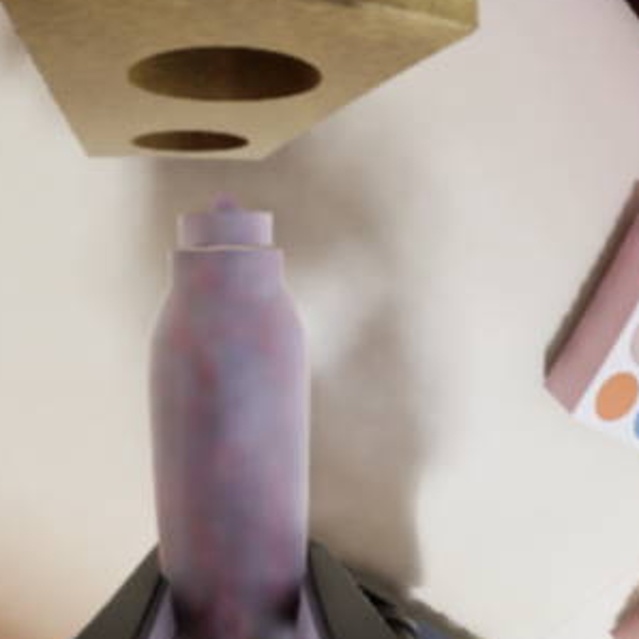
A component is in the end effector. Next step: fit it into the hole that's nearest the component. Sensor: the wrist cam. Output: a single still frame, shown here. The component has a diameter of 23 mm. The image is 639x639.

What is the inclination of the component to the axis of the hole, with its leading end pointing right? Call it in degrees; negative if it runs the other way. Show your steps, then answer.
Leading end at (225, 191)
50 mm back along its center line: (232, 530)
If it were straight, that would be at (222, 528)
The difference has a component of 9.4 px right
At about 6.48 px/mm, that's 9.4 / 6.48 = 1.5 mm
Its back end leans asin(1.5 / 50) = 2° that way, so its leading end points left
Answer: -2
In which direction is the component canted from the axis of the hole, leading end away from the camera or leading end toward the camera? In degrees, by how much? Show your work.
If it were straight, the component would be seen about 85° from end-on
It's seen about 84° from end-on
Its back end leans 85 - 84 = 1° toward the camera, so its leading end points away from the camera
Answer: away, 1°
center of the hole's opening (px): (224, 78)
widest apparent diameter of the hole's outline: 196 px
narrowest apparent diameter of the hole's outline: 55 px
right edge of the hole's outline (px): (321, 82)
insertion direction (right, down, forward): [0.02, -0.97, -0.23]
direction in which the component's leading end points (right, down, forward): [-0.01, -0.98, -0.22]
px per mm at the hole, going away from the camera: 2.0
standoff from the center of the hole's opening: 16.8 mm
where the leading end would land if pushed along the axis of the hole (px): (228, 74)
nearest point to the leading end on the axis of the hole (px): (221, 192)
